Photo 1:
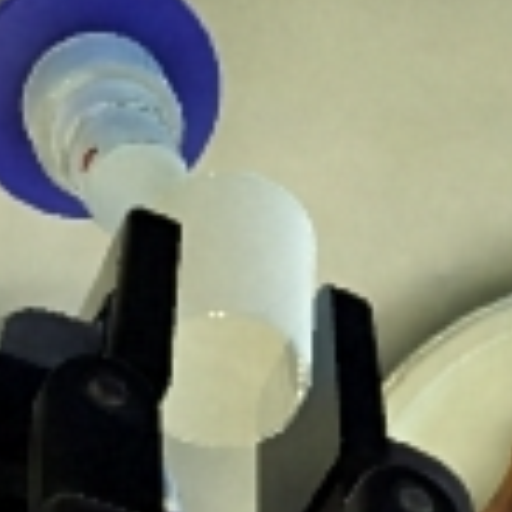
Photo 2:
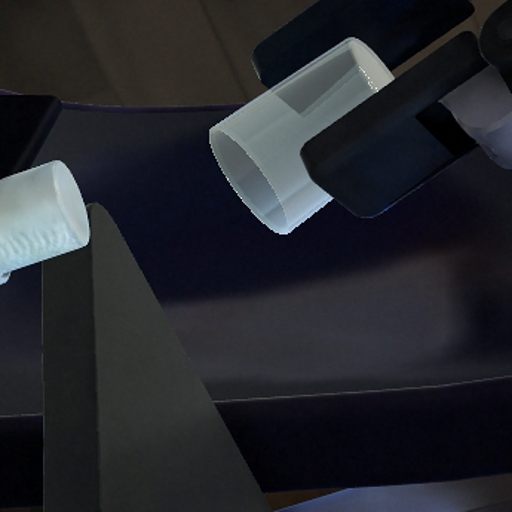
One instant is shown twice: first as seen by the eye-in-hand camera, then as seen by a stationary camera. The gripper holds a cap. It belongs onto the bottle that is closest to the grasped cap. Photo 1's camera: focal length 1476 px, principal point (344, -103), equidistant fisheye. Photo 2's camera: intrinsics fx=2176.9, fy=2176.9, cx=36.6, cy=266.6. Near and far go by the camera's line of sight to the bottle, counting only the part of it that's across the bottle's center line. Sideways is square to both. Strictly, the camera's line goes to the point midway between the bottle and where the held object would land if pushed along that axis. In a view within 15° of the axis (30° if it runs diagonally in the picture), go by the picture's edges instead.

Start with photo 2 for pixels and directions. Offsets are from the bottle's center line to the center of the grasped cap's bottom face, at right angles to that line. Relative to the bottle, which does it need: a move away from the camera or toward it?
toward
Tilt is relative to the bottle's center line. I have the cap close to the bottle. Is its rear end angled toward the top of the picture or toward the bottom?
Top
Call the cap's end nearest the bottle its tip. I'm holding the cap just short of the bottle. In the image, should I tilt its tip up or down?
Up
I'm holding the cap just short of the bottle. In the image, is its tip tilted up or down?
Down
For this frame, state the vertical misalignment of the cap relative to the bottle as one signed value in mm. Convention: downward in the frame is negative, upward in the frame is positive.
-7.3 mm
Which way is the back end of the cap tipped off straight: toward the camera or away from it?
The back end is tipped toward the camera.
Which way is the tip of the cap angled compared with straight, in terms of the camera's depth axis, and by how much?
Away from the camera, 6°
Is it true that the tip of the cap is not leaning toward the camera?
Yes
